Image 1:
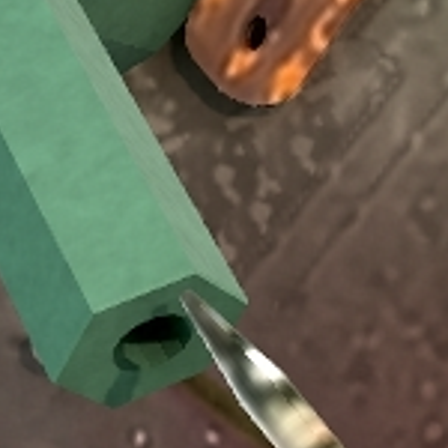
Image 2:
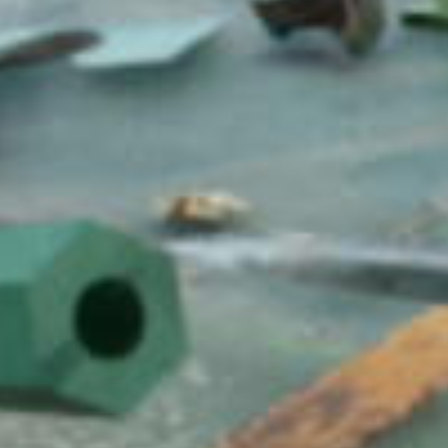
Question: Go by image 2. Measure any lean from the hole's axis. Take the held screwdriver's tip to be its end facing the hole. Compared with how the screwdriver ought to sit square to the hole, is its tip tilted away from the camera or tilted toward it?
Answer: Toward it
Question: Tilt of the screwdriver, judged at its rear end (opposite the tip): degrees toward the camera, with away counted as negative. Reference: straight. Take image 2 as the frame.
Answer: -8°
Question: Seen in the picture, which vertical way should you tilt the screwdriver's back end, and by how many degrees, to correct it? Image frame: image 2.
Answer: Up, 7°
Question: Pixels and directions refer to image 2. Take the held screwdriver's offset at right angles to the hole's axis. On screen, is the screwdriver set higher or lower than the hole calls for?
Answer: higher
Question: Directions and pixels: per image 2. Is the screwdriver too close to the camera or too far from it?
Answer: Too far
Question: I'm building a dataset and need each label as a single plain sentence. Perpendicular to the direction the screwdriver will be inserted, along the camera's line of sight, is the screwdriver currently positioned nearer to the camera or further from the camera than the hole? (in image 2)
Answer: It is positioned further from the camera.
